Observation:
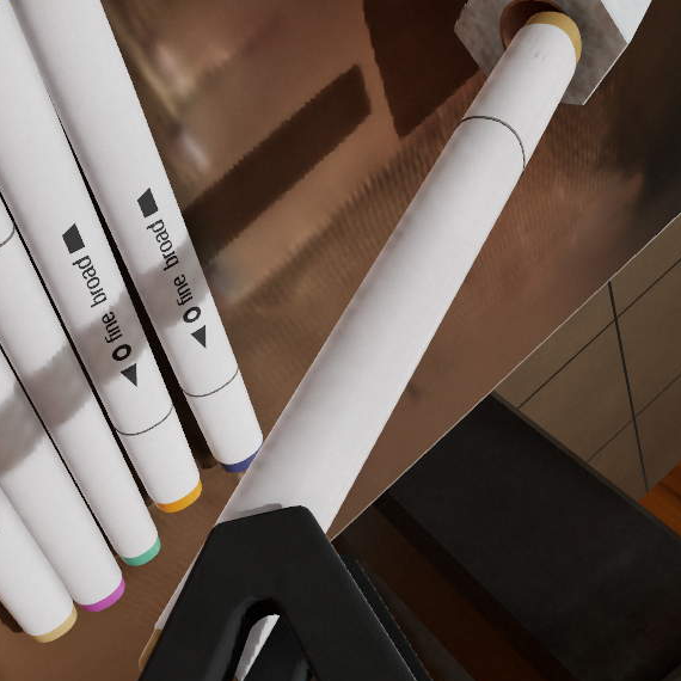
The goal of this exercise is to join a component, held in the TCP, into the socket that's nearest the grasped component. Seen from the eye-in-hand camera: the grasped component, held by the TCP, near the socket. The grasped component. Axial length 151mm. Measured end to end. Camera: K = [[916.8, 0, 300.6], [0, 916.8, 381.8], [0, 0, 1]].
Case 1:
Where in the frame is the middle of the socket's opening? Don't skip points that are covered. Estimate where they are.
[536, 36]
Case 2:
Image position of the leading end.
[553, 39]
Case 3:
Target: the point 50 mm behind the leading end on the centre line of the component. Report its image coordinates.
[461, 199]
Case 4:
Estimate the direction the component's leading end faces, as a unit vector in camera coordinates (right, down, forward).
[0.47, -0.76, 0.45]
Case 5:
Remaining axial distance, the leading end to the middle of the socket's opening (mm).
5 mm
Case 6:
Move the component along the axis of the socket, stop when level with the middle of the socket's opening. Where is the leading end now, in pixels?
[561, 25]
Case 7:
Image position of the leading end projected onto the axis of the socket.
[528, 50]
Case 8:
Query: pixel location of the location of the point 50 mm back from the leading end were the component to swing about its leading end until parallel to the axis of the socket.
[461, 202]
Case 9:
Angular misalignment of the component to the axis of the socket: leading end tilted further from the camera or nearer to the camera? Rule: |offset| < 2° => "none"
none
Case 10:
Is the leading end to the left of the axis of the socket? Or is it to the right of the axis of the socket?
Right
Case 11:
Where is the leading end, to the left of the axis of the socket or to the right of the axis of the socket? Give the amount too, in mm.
Right, 3 mm
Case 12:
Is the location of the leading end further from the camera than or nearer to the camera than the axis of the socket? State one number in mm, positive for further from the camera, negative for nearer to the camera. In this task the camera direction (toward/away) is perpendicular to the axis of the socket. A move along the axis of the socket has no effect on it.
-5
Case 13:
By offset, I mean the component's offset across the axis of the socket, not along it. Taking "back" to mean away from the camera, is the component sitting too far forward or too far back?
too far forward
